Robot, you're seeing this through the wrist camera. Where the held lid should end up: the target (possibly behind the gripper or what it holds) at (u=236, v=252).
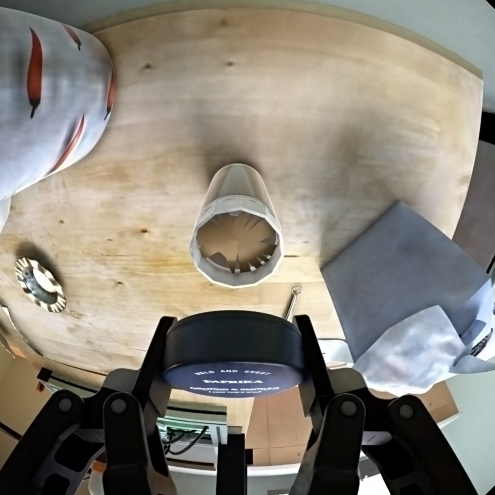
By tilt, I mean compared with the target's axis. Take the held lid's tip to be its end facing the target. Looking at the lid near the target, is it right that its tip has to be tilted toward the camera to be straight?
No

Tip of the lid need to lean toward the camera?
No

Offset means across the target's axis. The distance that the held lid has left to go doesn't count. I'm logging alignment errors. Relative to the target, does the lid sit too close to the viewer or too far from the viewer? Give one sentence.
It sits too far from the viewer.

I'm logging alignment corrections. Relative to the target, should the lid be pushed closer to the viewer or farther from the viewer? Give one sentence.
It should be pushed closer to the viewer.
